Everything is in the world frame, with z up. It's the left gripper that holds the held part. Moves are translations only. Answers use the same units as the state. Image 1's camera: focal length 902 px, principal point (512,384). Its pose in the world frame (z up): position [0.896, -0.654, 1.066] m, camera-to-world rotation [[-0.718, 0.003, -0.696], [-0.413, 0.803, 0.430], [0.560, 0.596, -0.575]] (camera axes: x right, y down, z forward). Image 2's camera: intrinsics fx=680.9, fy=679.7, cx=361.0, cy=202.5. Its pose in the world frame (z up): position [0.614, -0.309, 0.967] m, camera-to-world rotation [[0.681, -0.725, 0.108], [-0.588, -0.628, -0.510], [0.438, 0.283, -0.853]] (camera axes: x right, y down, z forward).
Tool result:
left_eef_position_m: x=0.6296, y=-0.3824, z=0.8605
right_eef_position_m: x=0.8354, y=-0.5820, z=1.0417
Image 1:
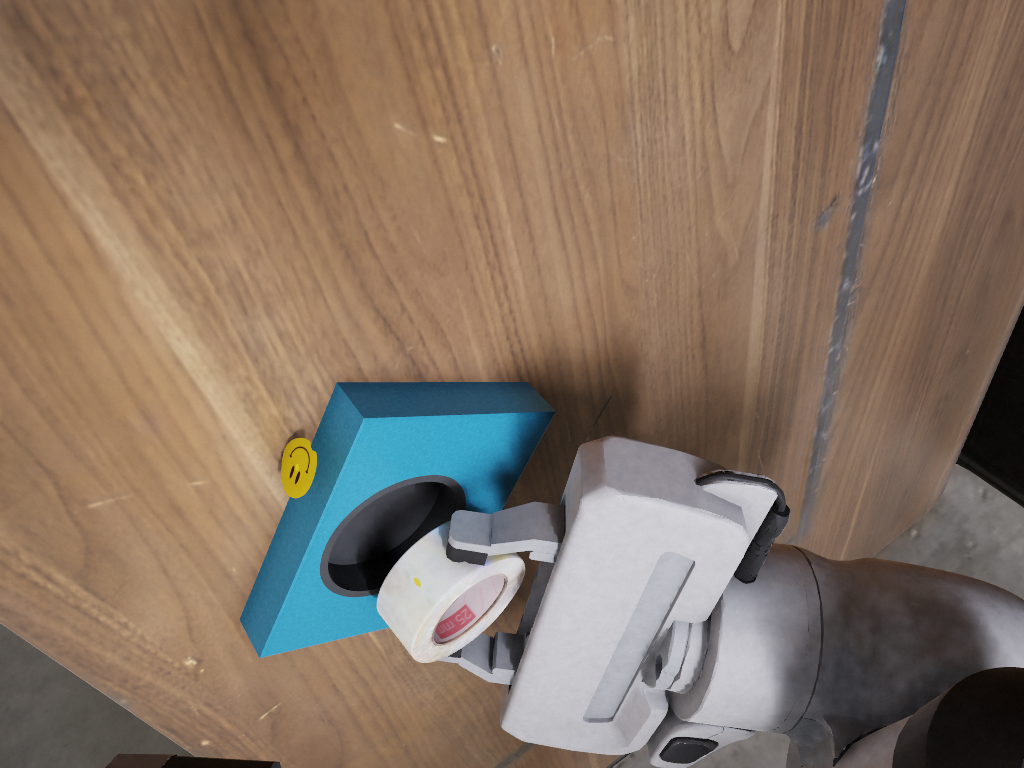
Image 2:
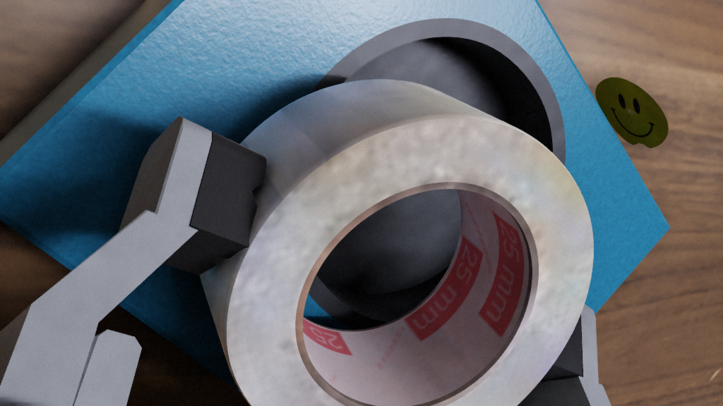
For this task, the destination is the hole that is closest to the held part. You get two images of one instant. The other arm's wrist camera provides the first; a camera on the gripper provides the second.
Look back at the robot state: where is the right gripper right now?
x=0.8354, y=-0.5820, z=1.0417
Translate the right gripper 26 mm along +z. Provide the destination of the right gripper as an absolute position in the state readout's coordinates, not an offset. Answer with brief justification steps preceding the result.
Now at x=0.8354, y=-0.5820, z=1.0417
Move by x=0.0000, y=0.0000, z=0.0260
x: 0.8354 + 0.0000 = 0.8354
y: -0.5820 + 0.0000 = -0.5820
z: 1.0417 + 0.0260 = 1.0677
So: x=0.8354, y=-0.5820, z=1.0677
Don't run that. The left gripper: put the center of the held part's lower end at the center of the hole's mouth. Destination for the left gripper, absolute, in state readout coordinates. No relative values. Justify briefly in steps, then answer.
Now at x=0.6296, y=-0.3824, z=0.8605
Move by x=0.0206, y=-0.0117, z=-0.0112
x: 0.6296 + 0.0206 = 0.6502
y: -0.3824 - 0.0117 = -0.3941
z: 0.8605 - 0.0112 = 0.8493
So: x=0.6502, y=-0.3941, z=0.8493
